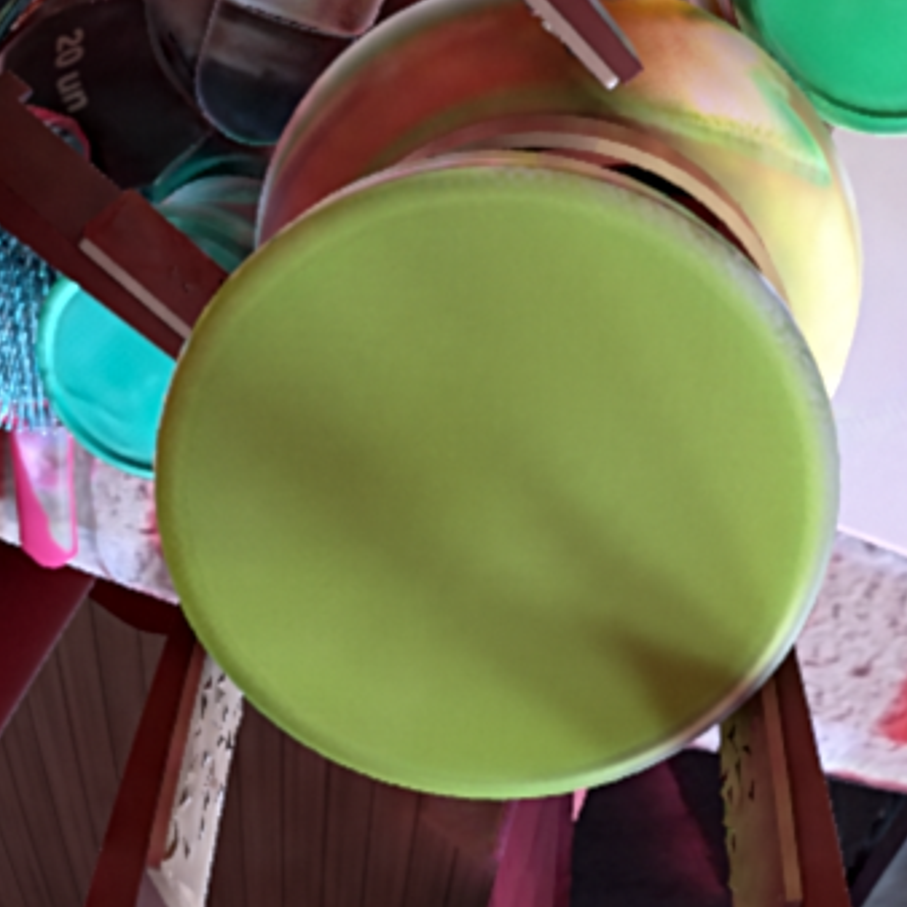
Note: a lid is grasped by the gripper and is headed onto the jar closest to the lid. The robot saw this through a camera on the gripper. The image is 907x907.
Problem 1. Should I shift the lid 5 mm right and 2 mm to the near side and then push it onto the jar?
No. Swing the lid's back end 4 degrees left and 10 degrees to the far side, pivoting on its leading end. Then make that move, and push it straight on.

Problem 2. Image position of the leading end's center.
(497, 475)

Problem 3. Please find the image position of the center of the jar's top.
(544, 386)

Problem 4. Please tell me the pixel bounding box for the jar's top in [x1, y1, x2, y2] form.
[293, 133, 800, 590]

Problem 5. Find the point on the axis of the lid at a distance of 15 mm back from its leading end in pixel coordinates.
(497, 523)

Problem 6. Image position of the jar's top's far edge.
(513, 588)

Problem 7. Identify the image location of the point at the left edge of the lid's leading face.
(185, 440)

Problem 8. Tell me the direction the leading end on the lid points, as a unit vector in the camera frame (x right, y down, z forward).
[0.01, -0.41, 0.91]

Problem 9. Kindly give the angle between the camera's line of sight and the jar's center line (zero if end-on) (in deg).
26 degrees

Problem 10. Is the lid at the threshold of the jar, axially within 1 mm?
No

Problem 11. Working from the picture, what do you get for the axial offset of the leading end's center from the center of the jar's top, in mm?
25 mm

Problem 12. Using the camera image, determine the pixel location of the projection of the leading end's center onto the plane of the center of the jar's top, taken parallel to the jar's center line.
(512, 391)
